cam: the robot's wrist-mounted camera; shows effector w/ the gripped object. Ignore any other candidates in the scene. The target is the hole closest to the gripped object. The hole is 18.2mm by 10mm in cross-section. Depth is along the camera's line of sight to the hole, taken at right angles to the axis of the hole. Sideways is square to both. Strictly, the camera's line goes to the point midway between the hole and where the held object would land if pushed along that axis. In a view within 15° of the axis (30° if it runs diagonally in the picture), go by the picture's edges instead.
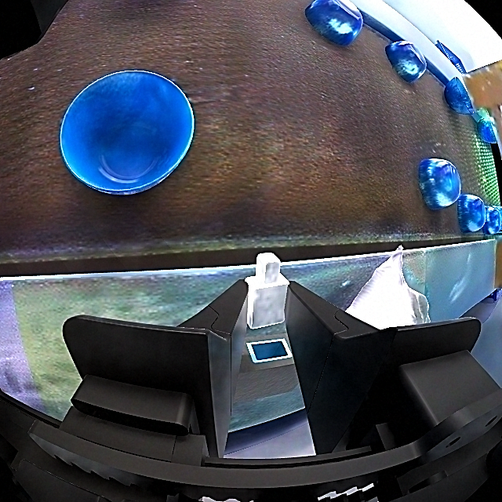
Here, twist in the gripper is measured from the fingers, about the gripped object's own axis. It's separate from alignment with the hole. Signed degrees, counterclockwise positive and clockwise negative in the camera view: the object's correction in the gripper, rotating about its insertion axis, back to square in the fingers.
-21°

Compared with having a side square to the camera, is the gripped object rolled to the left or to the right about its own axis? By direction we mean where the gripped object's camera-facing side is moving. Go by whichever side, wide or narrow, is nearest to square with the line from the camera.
right

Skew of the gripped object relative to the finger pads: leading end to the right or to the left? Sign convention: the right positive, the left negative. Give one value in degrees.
0

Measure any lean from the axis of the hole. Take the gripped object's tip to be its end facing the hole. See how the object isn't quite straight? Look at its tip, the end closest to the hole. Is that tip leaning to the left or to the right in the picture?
Right

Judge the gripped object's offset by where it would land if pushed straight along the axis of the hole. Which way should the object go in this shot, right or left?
It should go right.

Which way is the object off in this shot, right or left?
It's off to the left.

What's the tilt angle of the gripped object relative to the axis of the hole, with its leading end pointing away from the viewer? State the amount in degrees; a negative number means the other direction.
-4

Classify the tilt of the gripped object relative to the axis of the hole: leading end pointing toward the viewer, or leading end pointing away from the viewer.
toward

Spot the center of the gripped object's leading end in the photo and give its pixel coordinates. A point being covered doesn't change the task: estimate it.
(264, 320)

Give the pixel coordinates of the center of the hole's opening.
(269, 350)

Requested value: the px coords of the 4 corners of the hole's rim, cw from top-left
(251, 344), (281, 340), (288, 355), (256, 360)

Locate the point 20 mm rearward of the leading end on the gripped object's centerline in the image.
(267, 283)

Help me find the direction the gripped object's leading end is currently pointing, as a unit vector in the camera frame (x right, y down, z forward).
[-0.05, 0.92, 0.39]

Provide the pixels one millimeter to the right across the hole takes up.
1.9

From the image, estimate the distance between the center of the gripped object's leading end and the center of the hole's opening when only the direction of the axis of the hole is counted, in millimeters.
21.0

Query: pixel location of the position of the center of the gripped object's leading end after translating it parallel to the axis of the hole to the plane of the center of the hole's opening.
(252, 346)

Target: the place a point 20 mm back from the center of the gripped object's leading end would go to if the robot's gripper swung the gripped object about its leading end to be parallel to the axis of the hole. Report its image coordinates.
(277, 289)
